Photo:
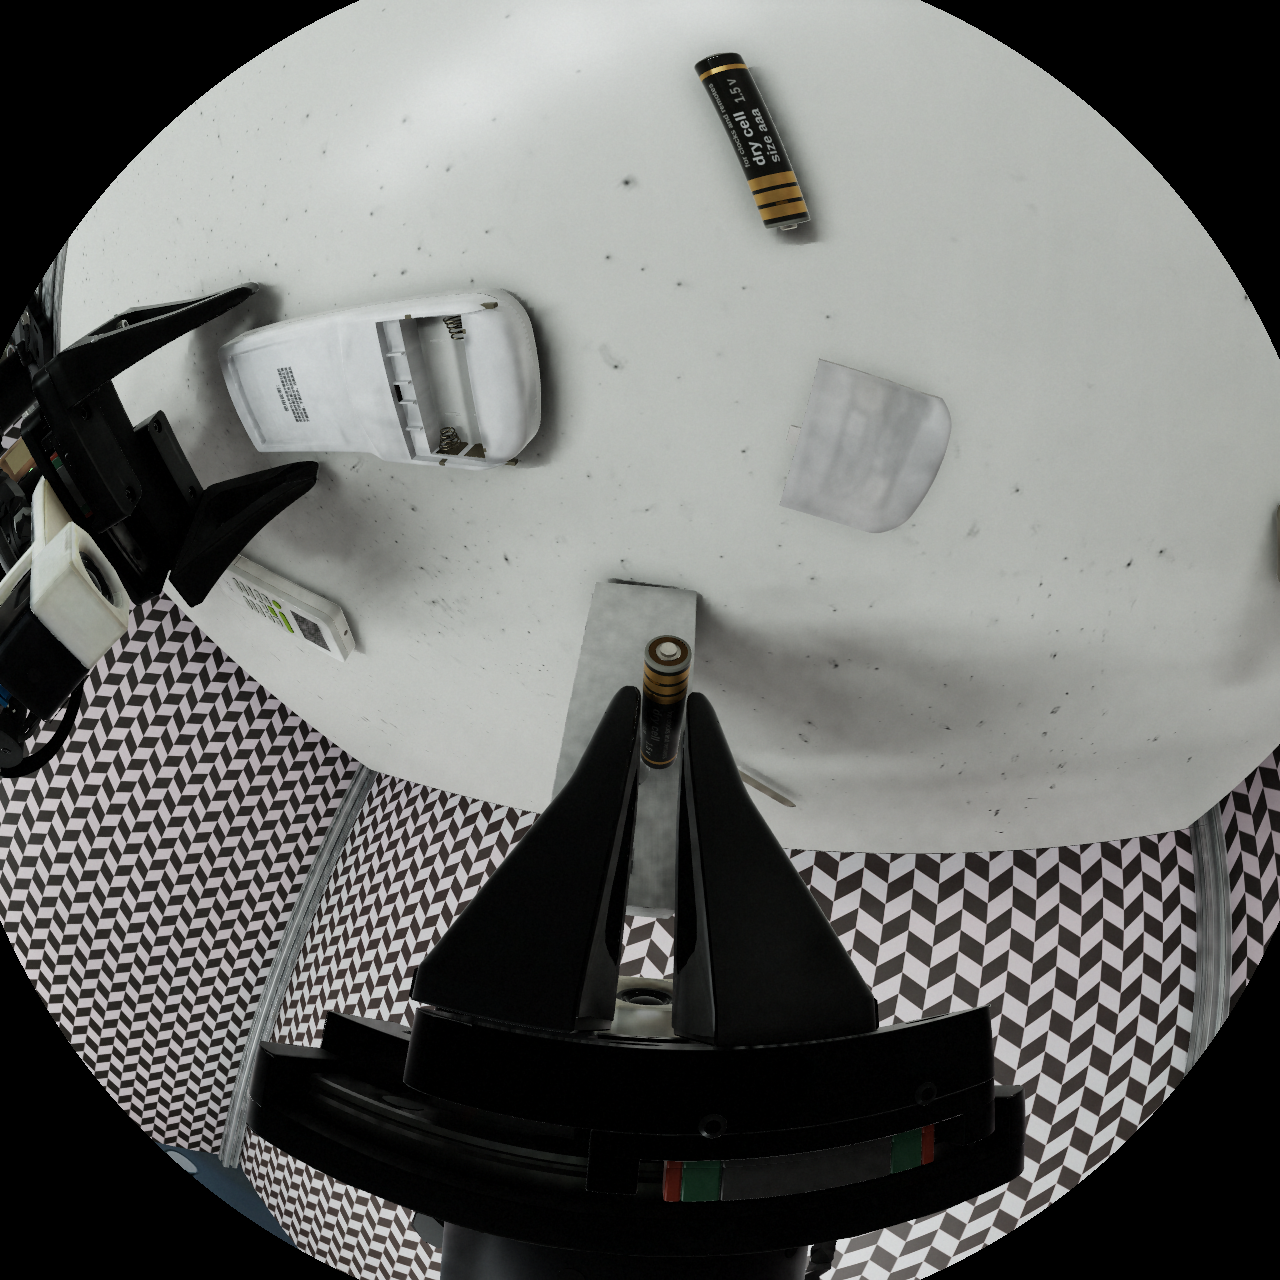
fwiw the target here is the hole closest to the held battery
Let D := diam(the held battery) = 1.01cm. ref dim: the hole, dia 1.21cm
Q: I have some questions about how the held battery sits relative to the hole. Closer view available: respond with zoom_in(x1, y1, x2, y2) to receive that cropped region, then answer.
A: zoom_in(540, 660, 730, 850)
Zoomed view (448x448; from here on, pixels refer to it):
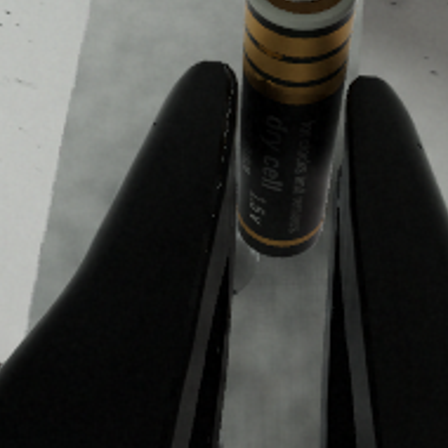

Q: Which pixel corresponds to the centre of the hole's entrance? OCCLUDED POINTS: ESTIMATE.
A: (208, 255)

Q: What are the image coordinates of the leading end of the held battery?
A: (279, 225)

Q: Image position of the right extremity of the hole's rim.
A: (258, 258)

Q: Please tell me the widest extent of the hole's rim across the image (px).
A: 101

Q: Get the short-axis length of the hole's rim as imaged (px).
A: 92

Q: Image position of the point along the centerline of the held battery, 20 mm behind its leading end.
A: (288, 127)

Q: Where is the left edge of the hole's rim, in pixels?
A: (158, 251)

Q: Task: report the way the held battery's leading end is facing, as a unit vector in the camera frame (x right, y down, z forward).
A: [-0.02, 0.70, 0.71]

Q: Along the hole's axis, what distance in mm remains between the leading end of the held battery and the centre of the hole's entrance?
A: 5 mm

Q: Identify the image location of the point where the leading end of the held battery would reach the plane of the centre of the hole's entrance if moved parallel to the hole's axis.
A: (276, 243)

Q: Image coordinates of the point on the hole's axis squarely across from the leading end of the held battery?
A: (208, 237)

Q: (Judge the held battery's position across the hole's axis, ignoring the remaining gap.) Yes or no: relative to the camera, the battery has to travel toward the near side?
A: Yes

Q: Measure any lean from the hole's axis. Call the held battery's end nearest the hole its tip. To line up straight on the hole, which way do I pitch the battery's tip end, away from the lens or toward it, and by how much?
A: Away from the lens, 8°

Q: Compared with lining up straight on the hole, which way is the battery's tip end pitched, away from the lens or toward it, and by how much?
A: Toward the lens, 8°

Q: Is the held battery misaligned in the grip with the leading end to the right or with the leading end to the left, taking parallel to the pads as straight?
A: left

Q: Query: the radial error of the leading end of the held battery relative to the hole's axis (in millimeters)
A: 9
